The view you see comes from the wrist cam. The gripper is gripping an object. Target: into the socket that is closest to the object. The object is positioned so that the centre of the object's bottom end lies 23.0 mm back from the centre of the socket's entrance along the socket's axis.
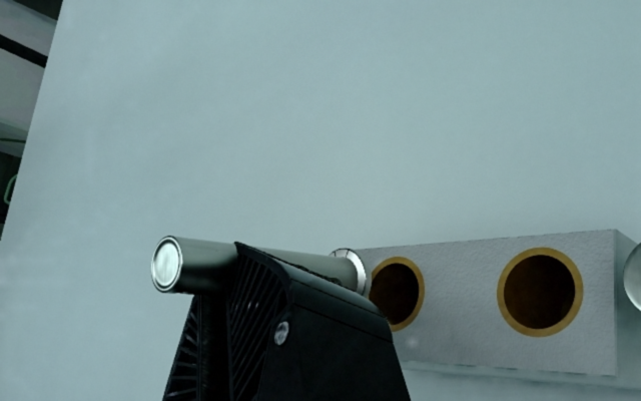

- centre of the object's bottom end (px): (347, 280)
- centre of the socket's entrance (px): (393, 293)
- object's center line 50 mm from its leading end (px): (213, 268)
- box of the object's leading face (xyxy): [325, 248, 372, 312]
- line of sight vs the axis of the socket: 39°
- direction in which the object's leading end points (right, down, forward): [0.70, 0.15, 0.70]
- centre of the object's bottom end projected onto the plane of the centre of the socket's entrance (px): (393, 294)
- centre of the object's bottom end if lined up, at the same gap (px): (347, 279)
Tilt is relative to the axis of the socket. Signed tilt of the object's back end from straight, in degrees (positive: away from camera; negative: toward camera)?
-2°
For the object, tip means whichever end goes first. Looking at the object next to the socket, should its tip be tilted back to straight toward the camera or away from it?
Its tip should be tilted back toward the camera.
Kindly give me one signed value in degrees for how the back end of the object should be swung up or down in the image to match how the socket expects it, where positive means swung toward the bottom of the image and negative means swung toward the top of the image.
-8°
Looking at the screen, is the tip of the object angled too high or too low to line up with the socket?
Too high
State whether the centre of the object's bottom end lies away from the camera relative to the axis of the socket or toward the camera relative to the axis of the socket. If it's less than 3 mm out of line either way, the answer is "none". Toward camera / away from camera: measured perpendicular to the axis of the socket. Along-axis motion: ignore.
none
